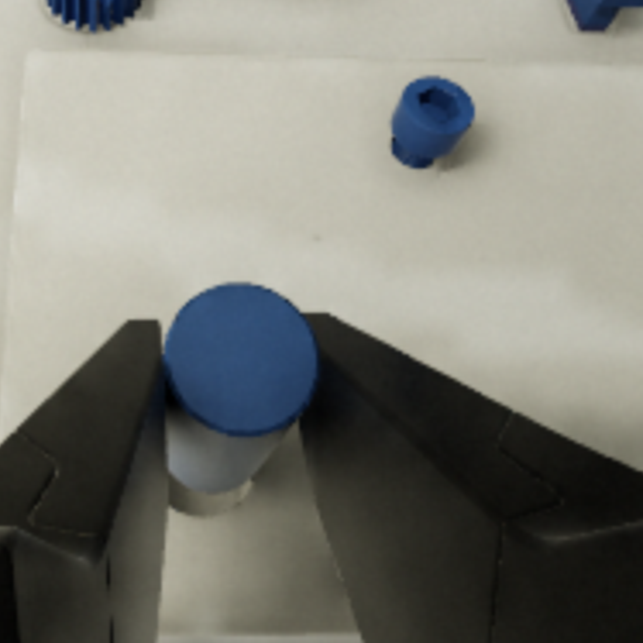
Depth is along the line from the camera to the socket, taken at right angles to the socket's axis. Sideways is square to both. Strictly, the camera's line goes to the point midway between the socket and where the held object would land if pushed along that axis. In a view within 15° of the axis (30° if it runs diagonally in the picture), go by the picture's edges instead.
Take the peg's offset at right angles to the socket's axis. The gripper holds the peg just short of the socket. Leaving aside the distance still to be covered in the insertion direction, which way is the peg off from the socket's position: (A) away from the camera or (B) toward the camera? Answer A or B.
A
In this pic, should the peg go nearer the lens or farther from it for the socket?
Nearer
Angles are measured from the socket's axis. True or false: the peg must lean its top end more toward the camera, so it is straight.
False
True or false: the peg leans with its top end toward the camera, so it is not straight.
True
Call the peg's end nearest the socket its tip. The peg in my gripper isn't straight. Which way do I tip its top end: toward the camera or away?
Away from the camera.
